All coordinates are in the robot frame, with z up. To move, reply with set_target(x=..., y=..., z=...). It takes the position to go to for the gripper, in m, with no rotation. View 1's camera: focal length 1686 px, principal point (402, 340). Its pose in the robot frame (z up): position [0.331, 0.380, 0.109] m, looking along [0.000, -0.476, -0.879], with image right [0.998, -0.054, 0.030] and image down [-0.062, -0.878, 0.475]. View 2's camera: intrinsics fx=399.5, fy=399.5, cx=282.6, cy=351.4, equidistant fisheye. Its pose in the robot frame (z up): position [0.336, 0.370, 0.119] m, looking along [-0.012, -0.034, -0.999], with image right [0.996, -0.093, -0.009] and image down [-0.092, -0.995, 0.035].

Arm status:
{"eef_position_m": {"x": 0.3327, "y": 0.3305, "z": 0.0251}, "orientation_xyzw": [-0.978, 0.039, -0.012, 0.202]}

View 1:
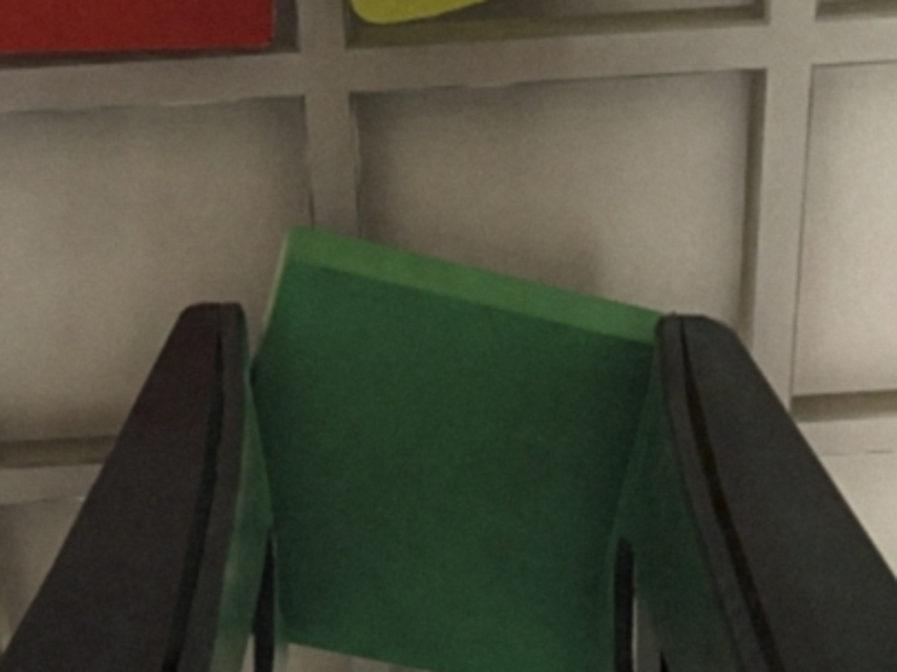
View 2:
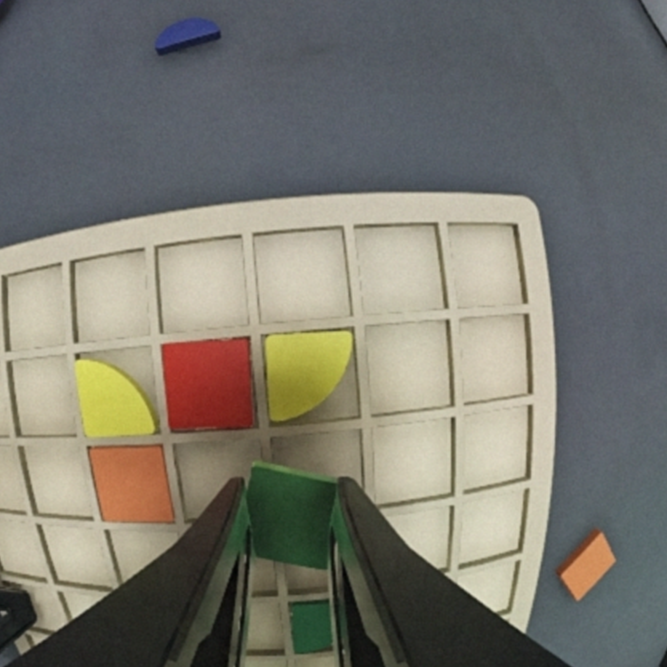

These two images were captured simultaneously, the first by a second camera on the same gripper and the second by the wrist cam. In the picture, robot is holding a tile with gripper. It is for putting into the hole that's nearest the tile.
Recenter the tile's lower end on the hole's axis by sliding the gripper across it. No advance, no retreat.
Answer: set_target(x=0.3416, y=0.3344, z=0.0251)

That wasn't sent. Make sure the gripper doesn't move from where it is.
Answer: set_target(x=0.3327, y=0.3305, z=0.0251)
